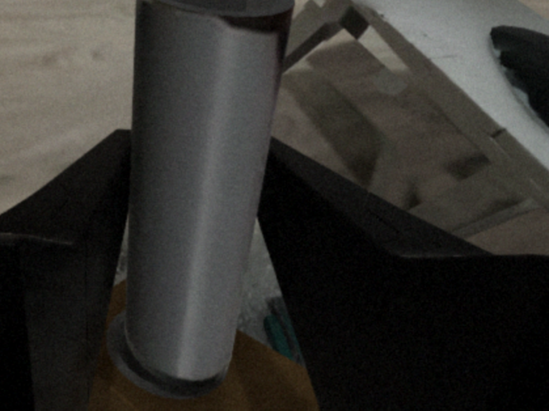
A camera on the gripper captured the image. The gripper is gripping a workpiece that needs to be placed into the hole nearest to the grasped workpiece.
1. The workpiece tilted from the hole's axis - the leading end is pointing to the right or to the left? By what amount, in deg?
1 degree left
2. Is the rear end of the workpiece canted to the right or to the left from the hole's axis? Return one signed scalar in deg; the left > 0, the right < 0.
-1
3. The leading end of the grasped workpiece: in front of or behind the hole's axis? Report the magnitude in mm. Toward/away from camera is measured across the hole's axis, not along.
5.3 mm in front
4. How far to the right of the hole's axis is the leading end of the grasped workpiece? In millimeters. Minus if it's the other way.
3.1
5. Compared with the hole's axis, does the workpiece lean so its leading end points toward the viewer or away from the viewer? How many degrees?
12 degrees away
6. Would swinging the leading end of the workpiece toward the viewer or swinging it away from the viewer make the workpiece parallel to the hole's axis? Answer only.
Toward
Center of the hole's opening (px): (165,344)
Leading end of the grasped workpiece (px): (176,337)
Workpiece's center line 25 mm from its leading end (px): (182,273)
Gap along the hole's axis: 7.7 mm
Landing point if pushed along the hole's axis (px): (174,359)
